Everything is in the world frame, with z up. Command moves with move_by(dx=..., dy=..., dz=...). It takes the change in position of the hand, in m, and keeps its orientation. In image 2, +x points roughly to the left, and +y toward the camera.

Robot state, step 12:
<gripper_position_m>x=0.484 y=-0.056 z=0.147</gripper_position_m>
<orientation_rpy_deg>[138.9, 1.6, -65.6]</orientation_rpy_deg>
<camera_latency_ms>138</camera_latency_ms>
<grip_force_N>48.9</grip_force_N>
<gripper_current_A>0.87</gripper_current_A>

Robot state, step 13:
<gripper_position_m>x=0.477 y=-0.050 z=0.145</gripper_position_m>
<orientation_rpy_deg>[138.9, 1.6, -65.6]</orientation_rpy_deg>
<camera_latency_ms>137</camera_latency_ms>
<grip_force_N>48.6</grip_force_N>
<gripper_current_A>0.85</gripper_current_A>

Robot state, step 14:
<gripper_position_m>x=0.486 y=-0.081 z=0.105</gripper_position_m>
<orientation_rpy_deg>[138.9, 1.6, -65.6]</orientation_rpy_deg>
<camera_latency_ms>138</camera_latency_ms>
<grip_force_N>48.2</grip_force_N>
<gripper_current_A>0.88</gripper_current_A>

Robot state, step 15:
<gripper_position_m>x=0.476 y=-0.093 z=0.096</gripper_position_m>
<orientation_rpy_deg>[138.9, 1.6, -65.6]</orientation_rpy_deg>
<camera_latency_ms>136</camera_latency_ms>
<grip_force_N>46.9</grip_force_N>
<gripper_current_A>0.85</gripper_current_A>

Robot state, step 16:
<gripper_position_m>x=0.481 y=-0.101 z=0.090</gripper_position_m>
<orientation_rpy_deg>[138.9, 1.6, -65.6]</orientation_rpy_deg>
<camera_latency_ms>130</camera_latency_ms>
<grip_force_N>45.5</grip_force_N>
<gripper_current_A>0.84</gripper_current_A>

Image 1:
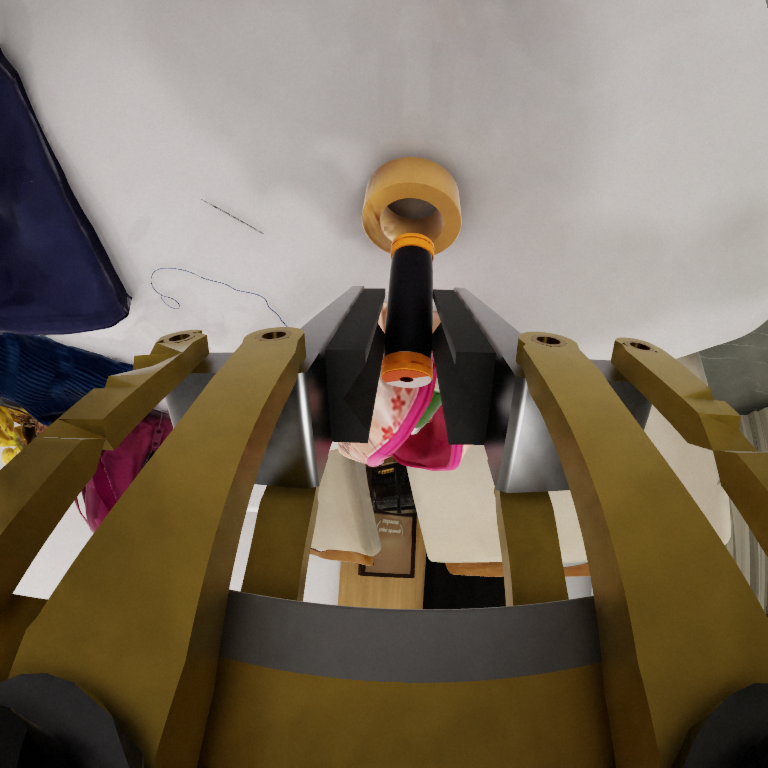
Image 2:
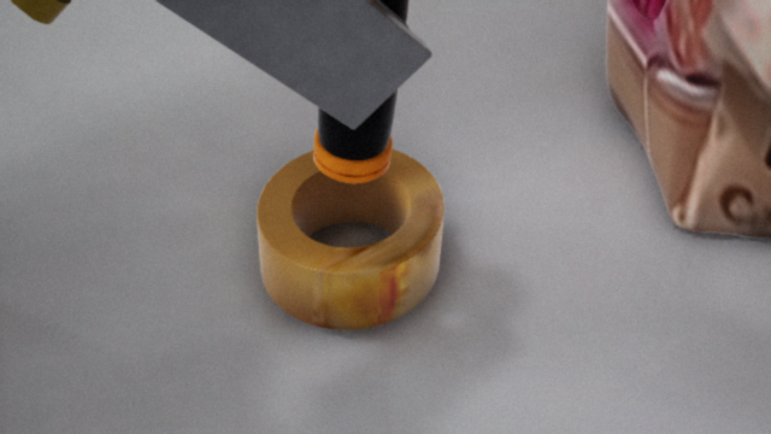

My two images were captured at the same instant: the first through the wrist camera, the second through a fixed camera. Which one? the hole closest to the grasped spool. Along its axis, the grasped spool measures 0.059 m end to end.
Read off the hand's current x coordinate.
0.481 m
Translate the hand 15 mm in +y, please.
move_by(dx=0.000, dy=0.015, dz=0.000)
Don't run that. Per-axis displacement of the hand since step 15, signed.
x=0.005 y=-0.008 z=-0.006
